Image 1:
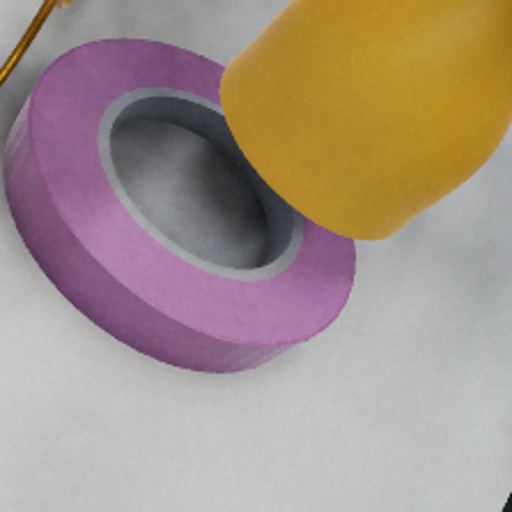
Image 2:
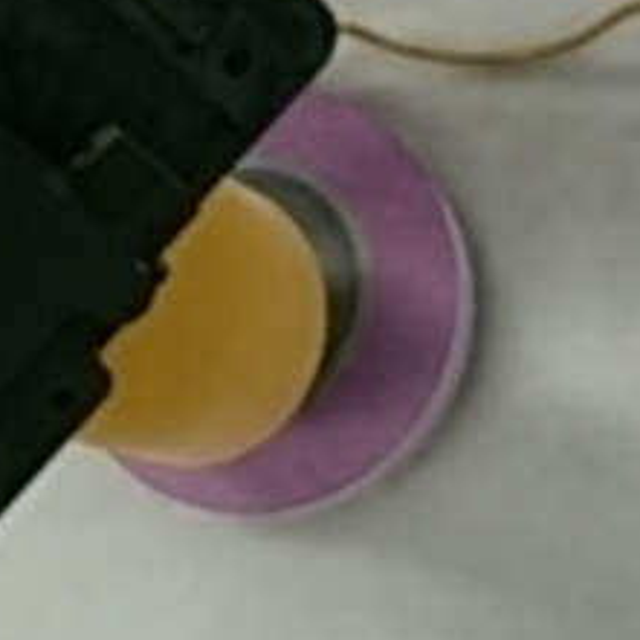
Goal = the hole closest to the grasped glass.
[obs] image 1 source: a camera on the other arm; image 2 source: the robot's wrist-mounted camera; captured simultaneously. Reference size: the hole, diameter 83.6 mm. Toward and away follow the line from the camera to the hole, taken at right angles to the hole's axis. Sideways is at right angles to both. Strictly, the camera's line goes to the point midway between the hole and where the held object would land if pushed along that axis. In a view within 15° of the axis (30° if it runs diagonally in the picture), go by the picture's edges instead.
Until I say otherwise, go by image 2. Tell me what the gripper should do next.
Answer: Shift the grasped glass 16.5 mm toward the top of the picture and 11.5 mm further from the camera. Then slide it straight in.

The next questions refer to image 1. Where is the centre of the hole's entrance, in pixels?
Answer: (205, 178)

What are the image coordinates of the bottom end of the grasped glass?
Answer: (319, 141)

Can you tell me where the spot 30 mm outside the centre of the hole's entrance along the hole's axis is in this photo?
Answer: (241, 142)

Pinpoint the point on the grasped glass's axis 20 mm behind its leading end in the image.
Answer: (349, 115)

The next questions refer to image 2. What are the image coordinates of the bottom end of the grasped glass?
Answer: (191, 316)

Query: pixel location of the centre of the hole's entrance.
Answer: (241, 282)

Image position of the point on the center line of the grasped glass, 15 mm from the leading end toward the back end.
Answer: (171, 308)

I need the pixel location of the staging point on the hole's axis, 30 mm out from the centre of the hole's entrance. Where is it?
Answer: (210, 266)

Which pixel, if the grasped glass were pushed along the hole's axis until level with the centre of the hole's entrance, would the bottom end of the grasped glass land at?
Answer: (250, 340)

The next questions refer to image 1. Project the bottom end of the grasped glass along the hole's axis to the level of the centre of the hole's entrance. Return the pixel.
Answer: (248, 202)
